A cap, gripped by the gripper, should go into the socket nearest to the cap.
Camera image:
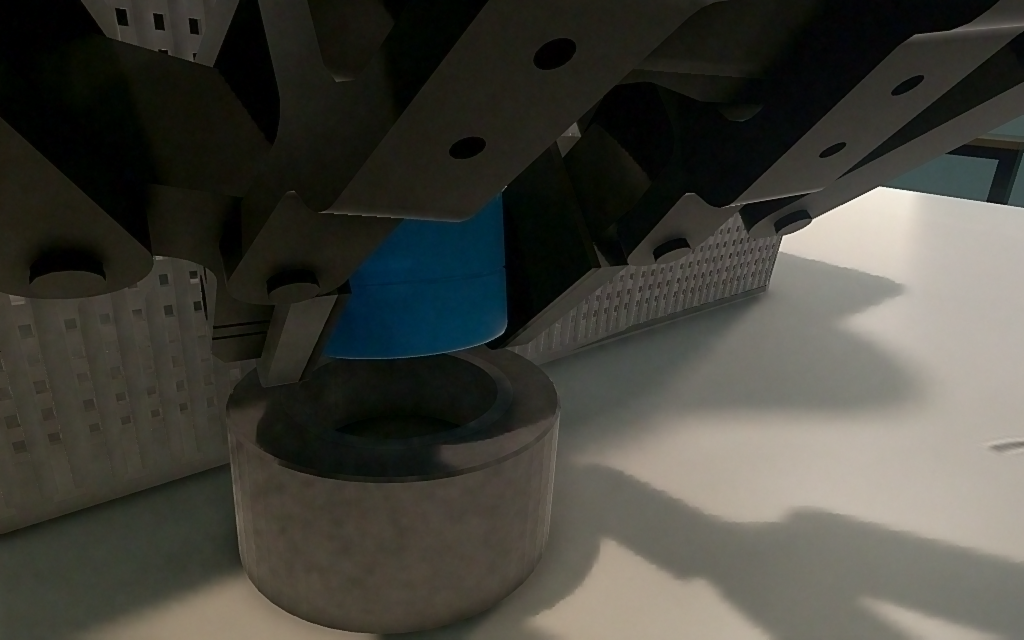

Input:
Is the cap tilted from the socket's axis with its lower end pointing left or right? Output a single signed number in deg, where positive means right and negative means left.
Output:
5.4
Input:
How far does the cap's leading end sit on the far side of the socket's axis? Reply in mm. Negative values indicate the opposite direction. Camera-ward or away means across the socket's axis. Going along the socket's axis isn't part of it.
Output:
-3.0
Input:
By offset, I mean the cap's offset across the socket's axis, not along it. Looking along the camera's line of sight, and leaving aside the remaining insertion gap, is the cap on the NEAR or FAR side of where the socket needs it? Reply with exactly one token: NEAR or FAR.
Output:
NEAR
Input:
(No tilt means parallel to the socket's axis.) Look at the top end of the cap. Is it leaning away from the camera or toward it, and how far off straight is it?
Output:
Away from the camera, 11.4 degrees
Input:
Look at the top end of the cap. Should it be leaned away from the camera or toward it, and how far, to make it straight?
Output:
Toward the camera, 11.4 degrees
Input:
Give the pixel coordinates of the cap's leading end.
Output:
(410, 338)
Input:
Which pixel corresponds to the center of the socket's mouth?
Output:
(400, 387)
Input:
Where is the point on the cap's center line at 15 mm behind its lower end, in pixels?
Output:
(402, 248)
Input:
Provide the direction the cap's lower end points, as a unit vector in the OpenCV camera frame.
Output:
[0.06, 0.98, 0.17]
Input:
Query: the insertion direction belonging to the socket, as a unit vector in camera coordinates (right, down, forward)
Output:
[-0.06, 0.94, 0.34]
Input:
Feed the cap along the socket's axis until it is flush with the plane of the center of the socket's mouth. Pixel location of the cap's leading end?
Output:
(410, 395)
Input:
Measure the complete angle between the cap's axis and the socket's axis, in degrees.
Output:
12.6°
